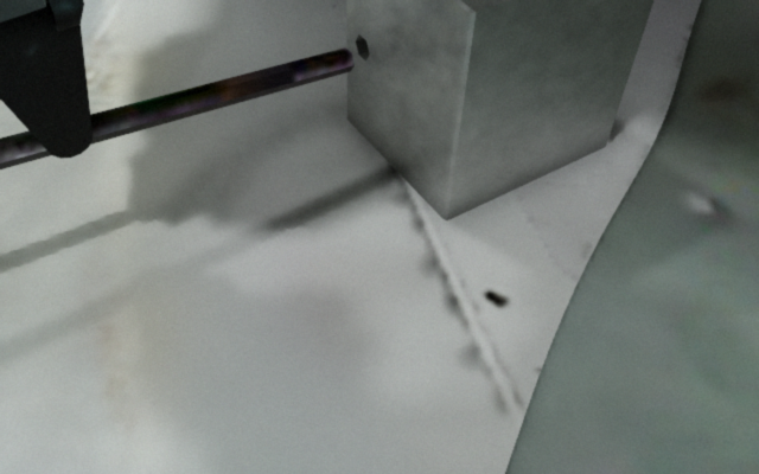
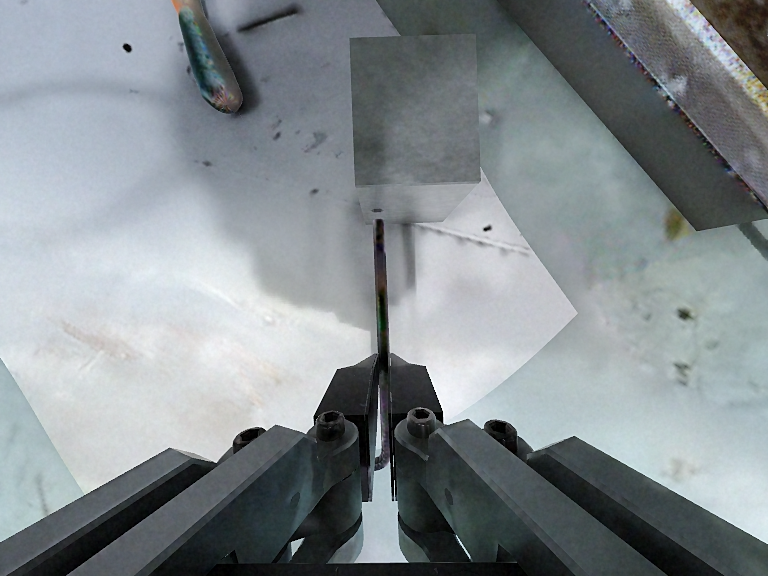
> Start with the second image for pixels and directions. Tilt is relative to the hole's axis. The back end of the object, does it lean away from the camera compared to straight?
No

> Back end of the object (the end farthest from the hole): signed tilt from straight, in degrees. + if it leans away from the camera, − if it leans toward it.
-4°

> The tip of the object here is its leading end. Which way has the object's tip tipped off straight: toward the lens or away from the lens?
Away from the lens, by 4°.

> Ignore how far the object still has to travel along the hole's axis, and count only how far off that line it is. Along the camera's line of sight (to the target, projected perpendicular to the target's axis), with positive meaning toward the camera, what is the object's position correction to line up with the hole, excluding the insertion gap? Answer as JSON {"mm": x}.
{"mm": 1.6}

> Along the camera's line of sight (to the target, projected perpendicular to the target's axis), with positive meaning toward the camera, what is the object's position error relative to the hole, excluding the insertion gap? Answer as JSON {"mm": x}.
{"mm": -1.6}

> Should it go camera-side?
Yes.
